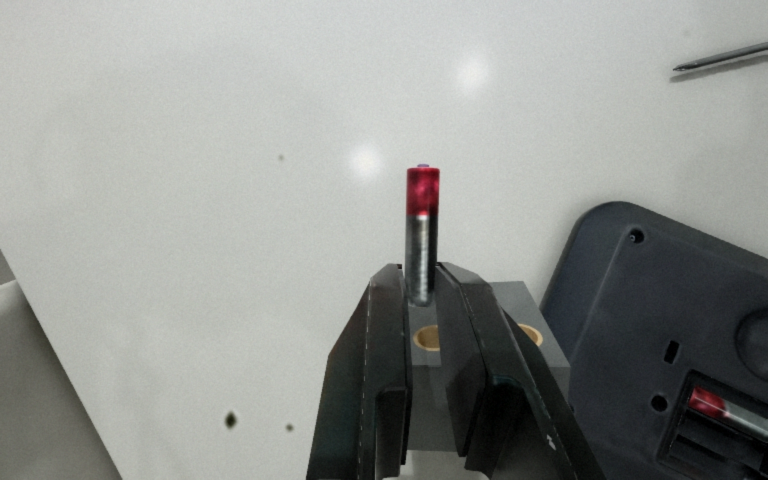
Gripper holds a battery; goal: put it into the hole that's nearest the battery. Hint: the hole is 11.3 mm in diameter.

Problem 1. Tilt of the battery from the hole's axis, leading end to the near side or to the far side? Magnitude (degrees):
near side, 13°
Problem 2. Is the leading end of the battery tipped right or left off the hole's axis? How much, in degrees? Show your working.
Leading end at [419, 304]
30 mm back along its center line: [422, 211]
If it were straight, that would be at [411, 215]
The difference has a component of 10.8 px right
At about 3.31 px/mm, that's 10.8 / 3.31 = 3.3 mm
Its rear end leans asin(3.3 / 30) = 6° that way, so its leading end points left
So: left, 6°
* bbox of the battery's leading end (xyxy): [403, 299, 435, 309]
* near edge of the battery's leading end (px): [420, 309]
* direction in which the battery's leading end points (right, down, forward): [-0.01, 0.99, 0.12]
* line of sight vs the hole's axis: 53°
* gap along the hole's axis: 13.2 mm
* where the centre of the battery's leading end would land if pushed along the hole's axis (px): [422, 338]
